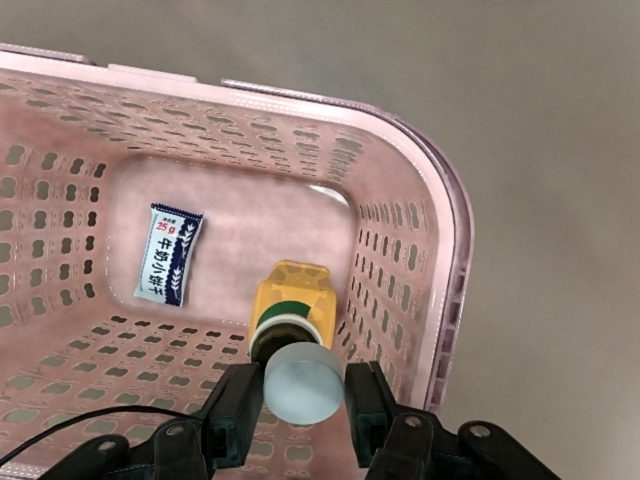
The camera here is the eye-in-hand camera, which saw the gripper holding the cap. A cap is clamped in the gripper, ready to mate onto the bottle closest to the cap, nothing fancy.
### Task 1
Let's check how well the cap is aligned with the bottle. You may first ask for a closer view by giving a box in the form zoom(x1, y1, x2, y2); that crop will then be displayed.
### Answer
zoom(230, 270, 420, 460)
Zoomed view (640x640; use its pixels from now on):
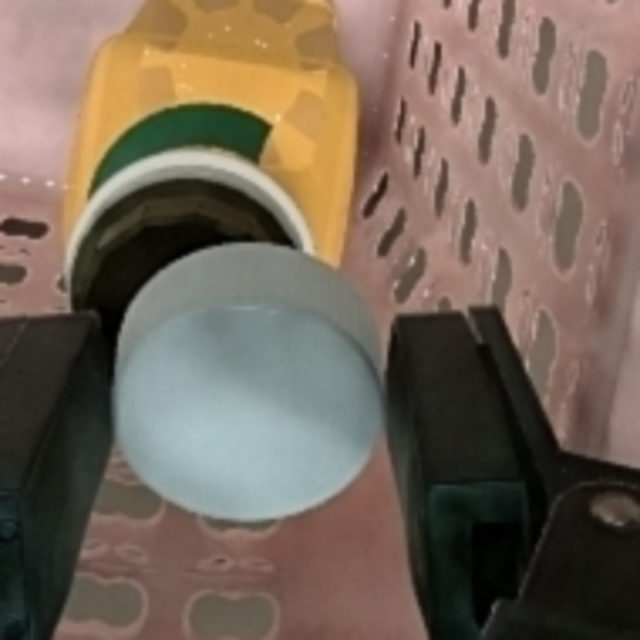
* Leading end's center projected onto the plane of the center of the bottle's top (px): (251,333)

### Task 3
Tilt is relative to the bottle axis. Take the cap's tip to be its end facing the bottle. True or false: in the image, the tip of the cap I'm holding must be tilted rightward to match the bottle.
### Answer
True

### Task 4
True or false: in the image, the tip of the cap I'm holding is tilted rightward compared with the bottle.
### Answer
False
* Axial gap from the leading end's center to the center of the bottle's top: 0.0058 m

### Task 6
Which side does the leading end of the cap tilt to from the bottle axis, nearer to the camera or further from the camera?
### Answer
Nearer
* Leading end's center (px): (250,352)
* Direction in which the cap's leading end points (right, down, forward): [-0.02, -0.31, 0.95]
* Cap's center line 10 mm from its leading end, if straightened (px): (247,389)

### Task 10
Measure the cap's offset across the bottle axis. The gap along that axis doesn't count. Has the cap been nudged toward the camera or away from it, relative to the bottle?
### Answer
Away from it

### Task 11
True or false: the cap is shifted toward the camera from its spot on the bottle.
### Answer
False
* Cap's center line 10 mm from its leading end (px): (248,403)
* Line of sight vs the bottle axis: 27°
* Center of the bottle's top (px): (182,317)
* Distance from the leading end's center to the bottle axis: 0.0110 m
